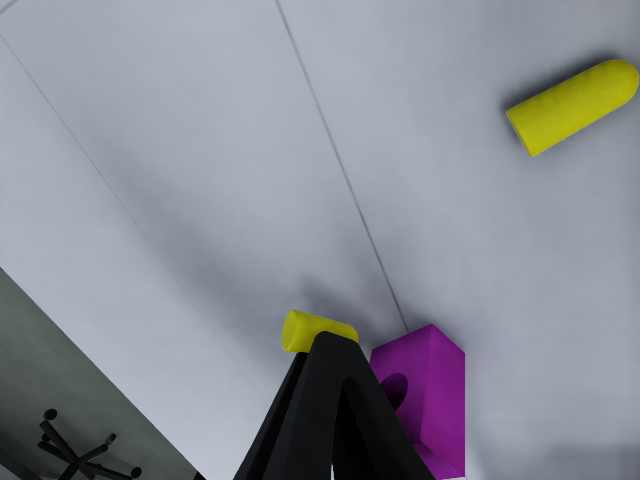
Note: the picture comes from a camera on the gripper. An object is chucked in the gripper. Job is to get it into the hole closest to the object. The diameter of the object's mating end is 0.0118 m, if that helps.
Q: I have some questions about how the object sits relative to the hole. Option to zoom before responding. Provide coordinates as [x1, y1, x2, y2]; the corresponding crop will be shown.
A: [240, 210, 470, 440]
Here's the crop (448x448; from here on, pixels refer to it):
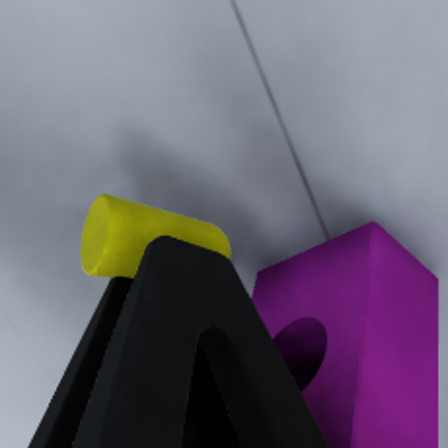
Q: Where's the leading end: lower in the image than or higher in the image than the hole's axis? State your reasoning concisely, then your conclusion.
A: Leading end at (226, 257), hole at (291, 358)
Gap along the axis ≈ 21.2 mm
Pushed straight in, it lands at (309, 327)
Its miss has a component of 35.0 px toward the top of the picture
Scale that way ≈ 5.72 px/mm
Offset = 35.0 / 5.72 = 6.1 mm
Answer: Higher
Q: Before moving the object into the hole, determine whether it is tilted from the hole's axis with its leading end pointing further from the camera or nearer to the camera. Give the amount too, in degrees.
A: 6° further
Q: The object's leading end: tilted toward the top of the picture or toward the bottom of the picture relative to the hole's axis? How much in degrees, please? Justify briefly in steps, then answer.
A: Leading end at (226, 257)
20 mm back along its center line: (120, 238)
If it were straight, that would be at (142, 186)
The difference has a component of 54.0 px toward the bottom of the picture
At about 6.16 px/mm, that's 54.0 / 6.16 = 8.8 mm
Its tail end leans asin(8.8 / 20) = 26° that way, so its leading end points toward the top of the picture
Answer: 26° up
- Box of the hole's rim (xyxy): [258, 317, 327, 401]
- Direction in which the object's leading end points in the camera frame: [0.90, 0.25, 0.36]
